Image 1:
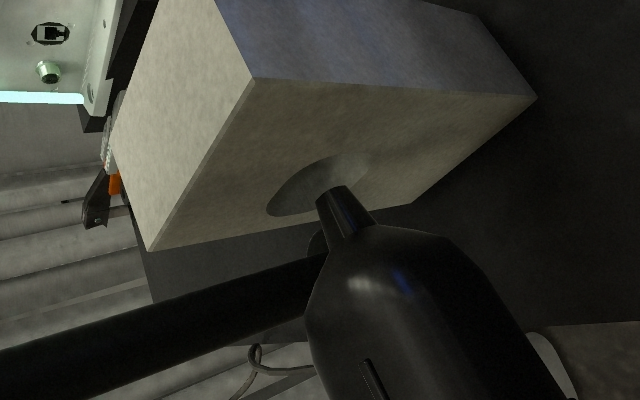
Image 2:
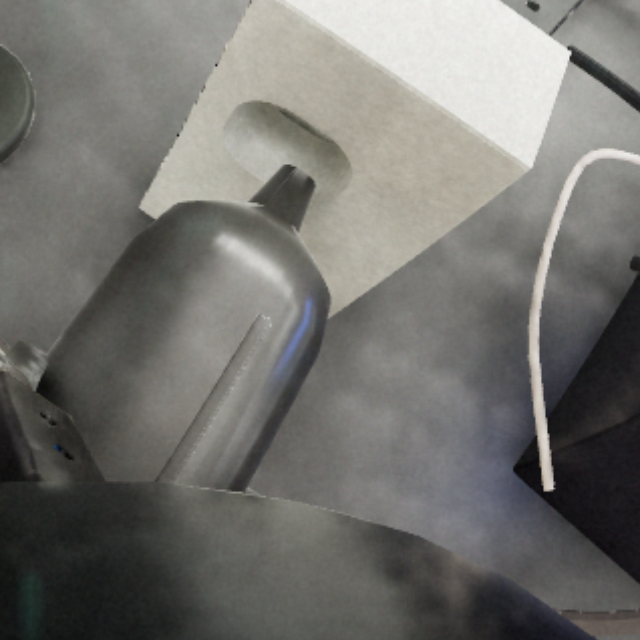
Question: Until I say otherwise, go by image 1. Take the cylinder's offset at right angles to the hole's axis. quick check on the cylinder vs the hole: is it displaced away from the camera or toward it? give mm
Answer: toward the camera, 5.4 mm
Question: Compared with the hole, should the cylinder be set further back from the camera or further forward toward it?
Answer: Further back
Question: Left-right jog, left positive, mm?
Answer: 1.6 mm
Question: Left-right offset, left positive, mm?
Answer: -1.6 mm
